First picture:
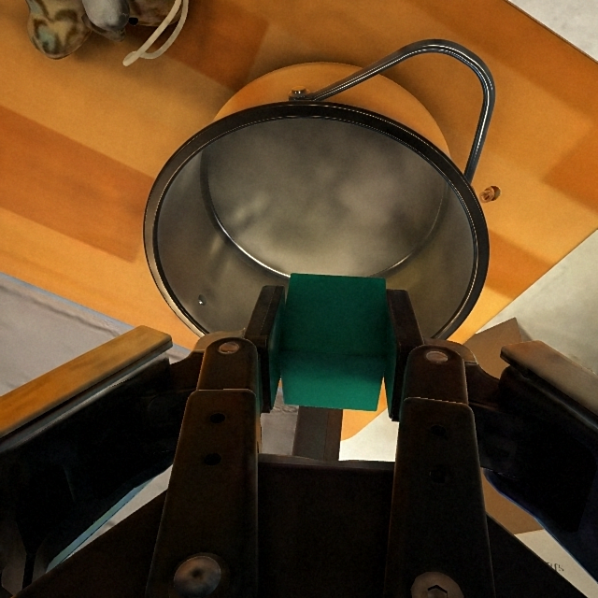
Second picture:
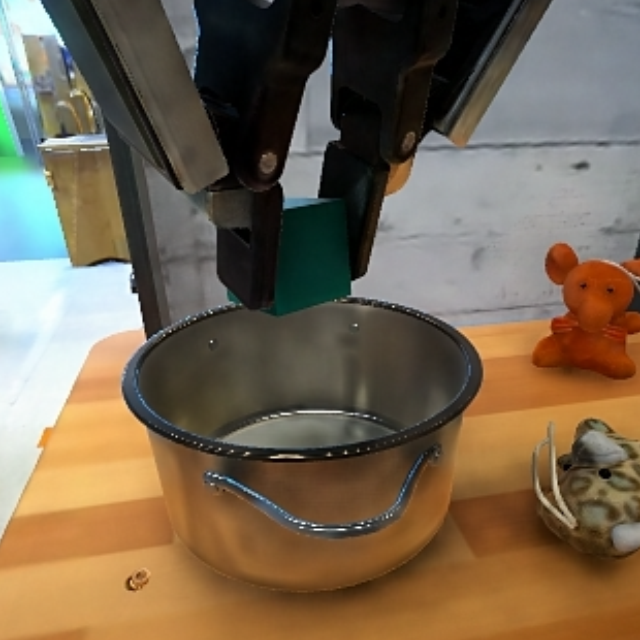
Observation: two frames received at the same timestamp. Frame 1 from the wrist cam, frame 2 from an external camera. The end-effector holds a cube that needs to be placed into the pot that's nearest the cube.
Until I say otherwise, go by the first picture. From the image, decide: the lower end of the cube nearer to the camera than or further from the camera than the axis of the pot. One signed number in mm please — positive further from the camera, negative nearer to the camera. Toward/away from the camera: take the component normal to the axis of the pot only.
-9.8
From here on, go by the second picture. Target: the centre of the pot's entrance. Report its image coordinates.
(304, 352)
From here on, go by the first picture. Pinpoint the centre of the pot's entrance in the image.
(309, 274)
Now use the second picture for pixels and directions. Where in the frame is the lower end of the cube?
(289, 298)
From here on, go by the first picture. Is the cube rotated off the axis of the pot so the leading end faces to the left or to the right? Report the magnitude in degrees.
left, 0.9°
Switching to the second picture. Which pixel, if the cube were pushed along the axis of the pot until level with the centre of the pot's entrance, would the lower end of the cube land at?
(293, 369)
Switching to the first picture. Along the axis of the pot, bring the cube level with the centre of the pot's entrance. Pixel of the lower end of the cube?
(340, 257)
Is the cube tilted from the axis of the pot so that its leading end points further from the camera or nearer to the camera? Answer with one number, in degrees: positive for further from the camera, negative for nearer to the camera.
-5.7
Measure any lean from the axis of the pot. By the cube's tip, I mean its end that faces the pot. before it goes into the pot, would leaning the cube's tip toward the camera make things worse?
yes
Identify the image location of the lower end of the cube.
(336, 306)
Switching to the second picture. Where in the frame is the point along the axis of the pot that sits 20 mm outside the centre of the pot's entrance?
(301, 301)
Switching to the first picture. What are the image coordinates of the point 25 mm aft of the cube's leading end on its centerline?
(331, 371)
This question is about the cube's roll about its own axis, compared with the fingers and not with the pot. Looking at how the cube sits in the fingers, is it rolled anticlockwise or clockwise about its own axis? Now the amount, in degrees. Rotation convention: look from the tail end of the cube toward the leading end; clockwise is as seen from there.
clockwise, 0.4°
